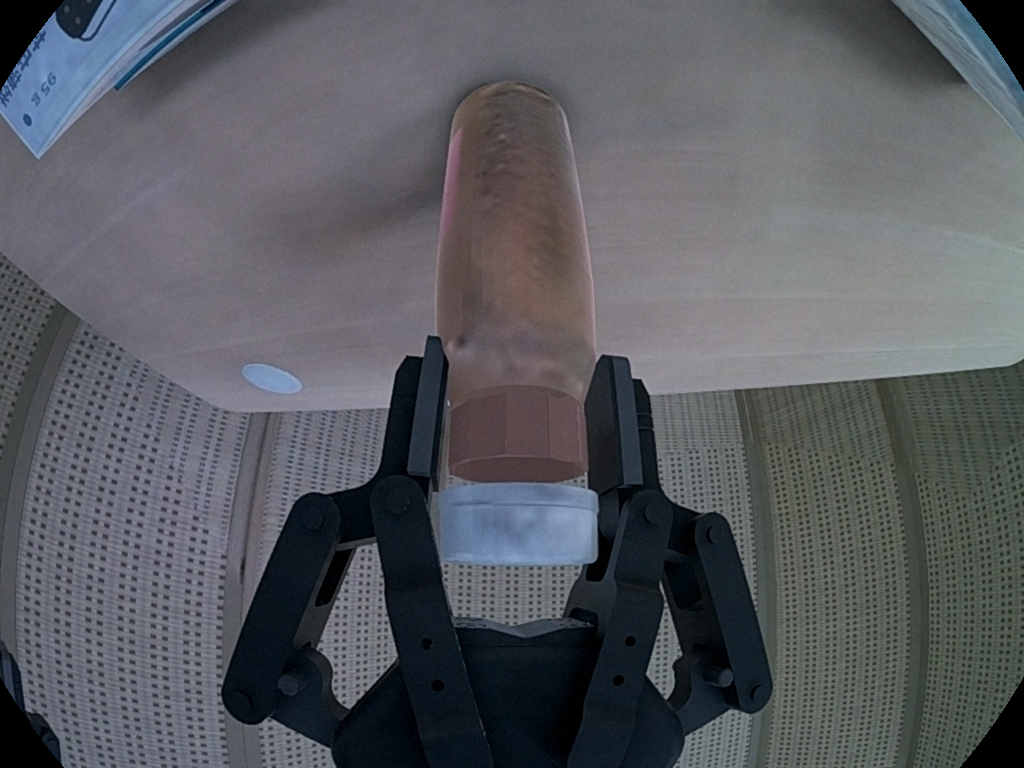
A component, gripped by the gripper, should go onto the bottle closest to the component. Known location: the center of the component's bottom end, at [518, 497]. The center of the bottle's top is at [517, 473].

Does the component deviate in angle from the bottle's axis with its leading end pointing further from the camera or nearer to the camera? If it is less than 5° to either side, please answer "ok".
ok
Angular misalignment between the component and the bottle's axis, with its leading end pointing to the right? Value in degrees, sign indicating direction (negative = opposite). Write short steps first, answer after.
Leading end at [518, 497]
10 mm back along its center line: [517, 536]
If it were straight, that would be at [517, 536]
The difference has a component of 0.2 px to the right
At about 3.96 px/mm, that's 0.2 / 3.96 = 0.1 mm
Its rear end leans asin(0.1 / 10) = 1° that way, so its leading end points to the left
=> -1
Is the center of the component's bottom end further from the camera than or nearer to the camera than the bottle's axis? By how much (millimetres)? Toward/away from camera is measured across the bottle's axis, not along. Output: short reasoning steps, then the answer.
Leading end at [518, 497], bottle at [517, 473]
Gap along the axis ≈ 5.2 mm
Pushed straight on, it lands at [518, 478]
Its miss has a component of 4.8 px further from the camera
Scale that way ≈ 0.83 px/mm
Offset = 4.8 / 0.83 = 5.8 mm
=> Further, 5.8 mm
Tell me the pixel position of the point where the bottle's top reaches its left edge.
[447, 471]
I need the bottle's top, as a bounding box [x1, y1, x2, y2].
[447, 455, 587, 486]
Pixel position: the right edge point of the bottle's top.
[587, 473]
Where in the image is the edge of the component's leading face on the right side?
[596, 496]
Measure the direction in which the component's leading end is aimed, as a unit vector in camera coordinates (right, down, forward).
[0.01, -0.90, 0.43]
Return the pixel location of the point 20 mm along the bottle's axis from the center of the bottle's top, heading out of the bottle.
[516, 554]
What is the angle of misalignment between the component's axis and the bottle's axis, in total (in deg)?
0°
